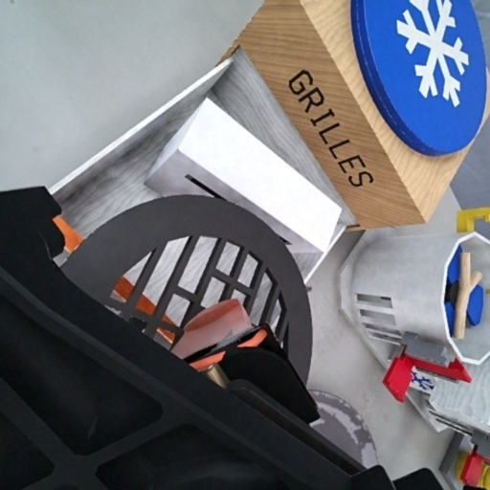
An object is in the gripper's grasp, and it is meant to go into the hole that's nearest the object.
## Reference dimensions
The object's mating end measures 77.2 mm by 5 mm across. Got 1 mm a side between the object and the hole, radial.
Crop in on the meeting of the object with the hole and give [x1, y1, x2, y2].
[120, 80, 380, 340]
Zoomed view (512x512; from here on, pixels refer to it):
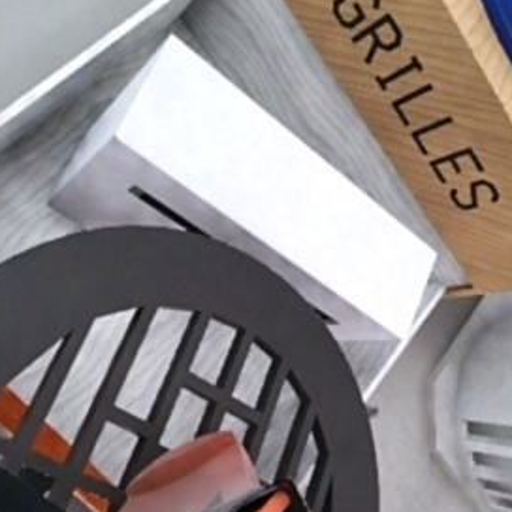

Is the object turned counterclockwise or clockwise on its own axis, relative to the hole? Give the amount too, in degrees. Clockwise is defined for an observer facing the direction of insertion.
Clockwise, 4°

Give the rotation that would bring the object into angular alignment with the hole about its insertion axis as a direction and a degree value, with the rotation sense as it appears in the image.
anticlockwise 4 deg

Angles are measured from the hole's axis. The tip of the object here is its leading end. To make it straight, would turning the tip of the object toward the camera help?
Yes

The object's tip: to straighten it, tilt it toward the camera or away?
Toward, by 6°.

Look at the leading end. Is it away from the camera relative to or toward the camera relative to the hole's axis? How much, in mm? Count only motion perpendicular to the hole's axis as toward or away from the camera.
Toward, 20.0 mm

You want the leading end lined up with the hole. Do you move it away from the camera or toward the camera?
Away

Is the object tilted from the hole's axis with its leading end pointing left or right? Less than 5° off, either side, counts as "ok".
ok

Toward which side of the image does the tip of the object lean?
Left

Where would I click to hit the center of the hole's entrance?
(241, 262)

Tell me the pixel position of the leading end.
(269, 272)

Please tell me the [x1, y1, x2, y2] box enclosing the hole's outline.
[137, 191, 333, 320]

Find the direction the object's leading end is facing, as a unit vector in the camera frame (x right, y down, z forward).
[0.34, -0.87, 0.36]

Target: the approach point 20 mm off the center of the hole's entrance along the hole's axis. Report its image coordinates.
(217, 315)

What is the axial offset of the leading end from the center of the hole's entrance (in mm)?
6.8 mm

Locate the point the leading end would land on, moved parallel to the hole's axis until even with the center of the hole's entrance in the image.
(278, 252)

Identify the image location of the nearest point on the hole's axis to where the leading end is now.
(233, 279)

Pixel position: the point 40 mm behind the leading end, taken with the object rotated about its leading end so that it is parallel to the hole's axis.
(214, 395)
